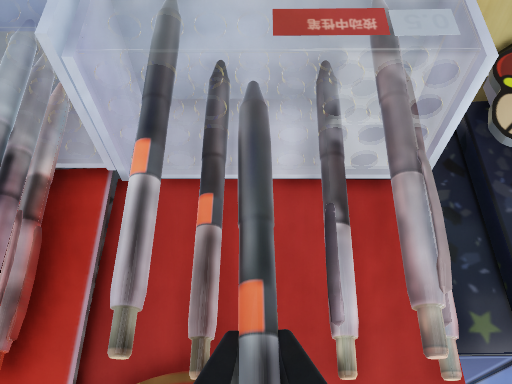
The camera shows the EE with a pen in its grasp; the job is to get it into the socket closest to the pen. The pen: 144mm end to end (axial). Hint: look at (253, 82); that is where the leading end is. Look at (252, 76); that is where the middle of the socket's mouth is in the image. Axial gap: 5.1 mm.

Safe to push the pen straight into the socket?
Yes. It's lined up and straight, so slide it straight in.
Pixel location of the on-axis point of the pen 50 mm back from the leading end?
(255, 201)
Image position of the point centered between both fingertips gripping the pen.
(258, 349)
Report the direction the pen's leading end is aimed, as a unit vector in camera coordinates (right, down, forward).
[-0.02, -0.84, 0.54]
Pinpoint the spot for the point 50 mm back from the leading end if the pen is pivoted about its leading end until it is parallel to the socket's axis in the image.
(251, 202)
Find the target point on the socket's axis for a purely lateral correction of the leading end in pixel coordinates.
(252, 86)
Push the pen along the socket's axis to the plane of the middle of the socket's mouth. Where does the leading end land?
(253, 73)
